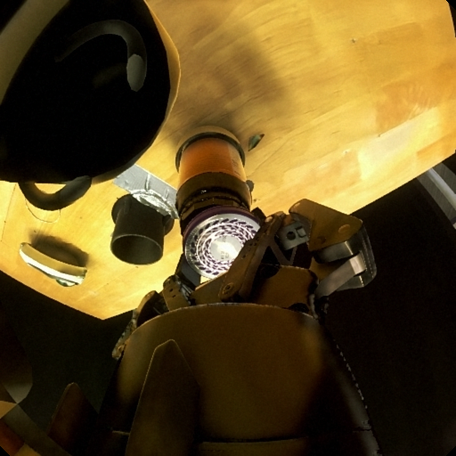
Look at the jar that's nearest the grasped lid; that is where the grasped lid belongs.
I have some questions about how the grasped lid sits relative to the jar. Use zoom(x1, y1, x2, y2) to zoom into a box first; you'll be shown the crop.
zoom(150, 160, 290, 300)
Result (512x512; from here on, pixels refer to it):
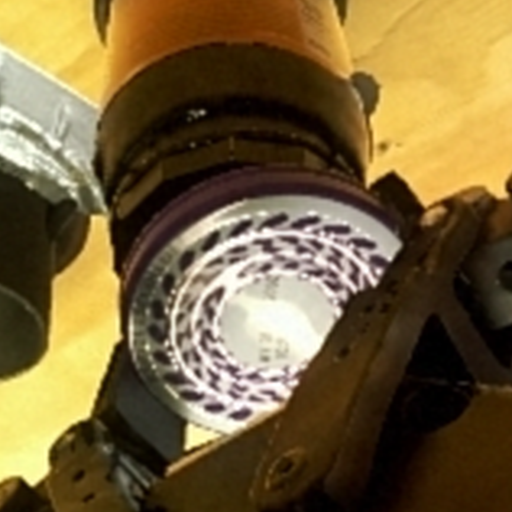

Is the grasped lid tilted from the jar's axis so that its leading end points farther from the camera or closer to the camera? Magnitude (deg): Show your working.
If it were straight, the grasped lid would be seen about 52° from end-on
It's seen about 36° from end-on
Its tail end leans 52 - 36 = 16° closer to the camera, so its leading end points farther from the camera
Answer: farther, 16°
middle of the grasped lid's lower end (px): (272, 302)
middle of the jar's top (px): (241, 258)
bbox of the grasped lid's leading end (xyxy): [118, 162, 418, 415]
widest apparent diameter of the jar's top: 257 px
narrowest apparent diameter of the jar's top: 171 px
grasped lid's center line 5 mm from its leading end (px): (275, 316)
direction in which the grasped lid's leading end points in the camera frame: [-0.15, -0.52, 0.84]
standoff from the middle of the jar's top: 14.5 mm
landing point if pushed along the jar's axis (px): (266, 252)
